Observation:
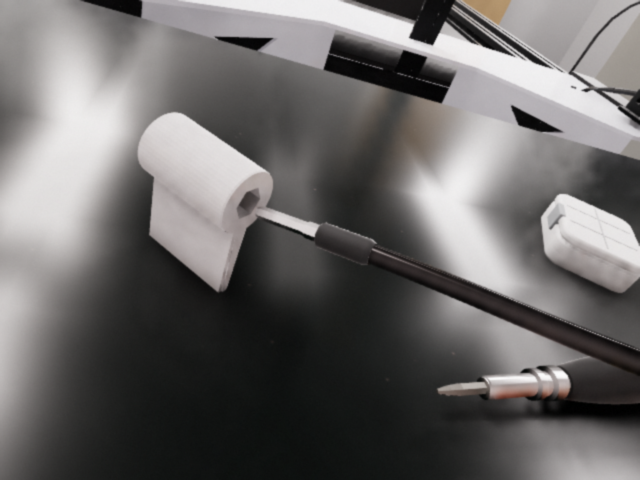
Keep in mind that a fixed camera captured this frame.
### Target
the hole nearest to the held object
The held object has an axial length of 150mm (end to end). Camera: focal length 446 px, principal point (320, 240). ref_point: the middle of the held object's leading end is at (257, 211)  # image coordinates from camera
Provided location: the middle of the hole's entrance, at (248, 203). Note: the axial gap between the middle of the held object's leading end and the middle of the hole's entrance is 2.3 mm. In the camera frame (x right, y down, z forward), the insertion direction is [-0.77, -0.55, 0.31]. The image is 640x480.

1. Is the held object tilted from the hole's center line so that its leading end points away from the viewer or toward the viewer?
away
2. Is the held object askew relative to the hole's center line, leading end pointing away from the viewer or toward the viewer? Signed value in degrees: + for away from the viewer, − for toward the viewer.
4
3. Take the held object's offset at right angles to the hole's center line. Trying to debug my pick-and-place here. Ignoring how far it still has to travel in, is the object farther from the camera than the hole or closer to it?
Farther
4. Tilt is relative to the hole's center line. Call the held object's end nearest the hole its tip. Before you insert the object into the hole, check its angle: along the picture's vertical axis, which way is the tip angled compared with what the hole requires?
Down
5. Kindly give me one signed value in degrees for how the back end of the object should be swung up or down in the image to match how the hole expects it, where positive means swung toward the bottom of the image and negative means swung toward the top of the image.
+13°
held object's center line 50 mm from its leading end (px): (424, 274)
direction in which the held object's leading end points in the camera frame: [-0.87, -0.33, 0.36]
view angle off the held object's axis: 60°
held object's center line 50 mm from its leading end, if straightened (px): (402, 317)
